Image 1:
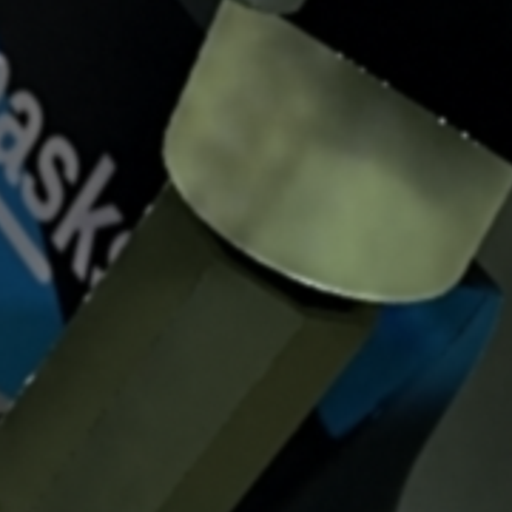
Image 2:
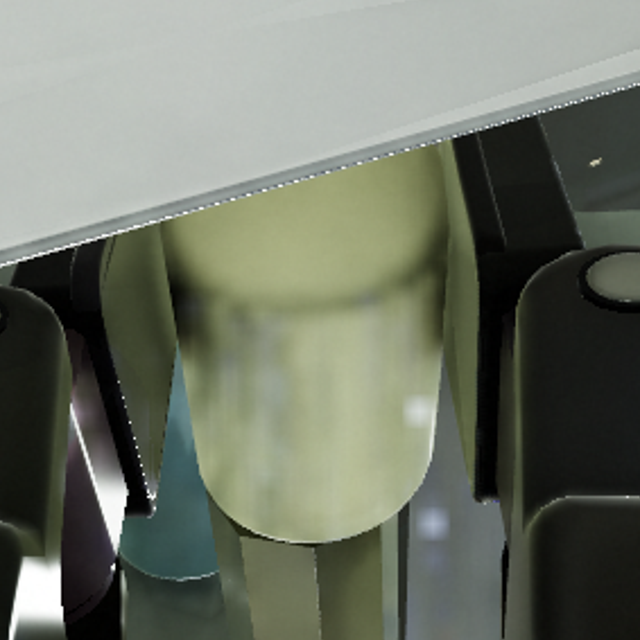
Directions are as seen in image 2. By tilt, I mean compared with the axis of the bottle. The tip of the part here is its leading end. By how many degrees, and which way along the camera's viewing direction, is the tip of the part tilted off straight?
11° away from the camera
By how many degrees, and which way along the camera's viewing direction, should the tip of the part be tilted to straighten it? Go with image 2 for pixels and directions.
11° toward the camera
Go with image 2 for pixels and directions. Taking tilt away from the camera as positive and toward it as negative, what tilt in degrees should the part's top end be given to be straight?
+11°
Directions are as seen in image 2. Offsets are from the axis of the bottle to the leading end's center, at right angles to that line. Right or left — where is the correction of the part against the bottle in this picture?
Left
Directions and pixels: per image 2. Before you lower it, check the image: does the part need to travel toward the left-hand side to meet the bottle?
Yes
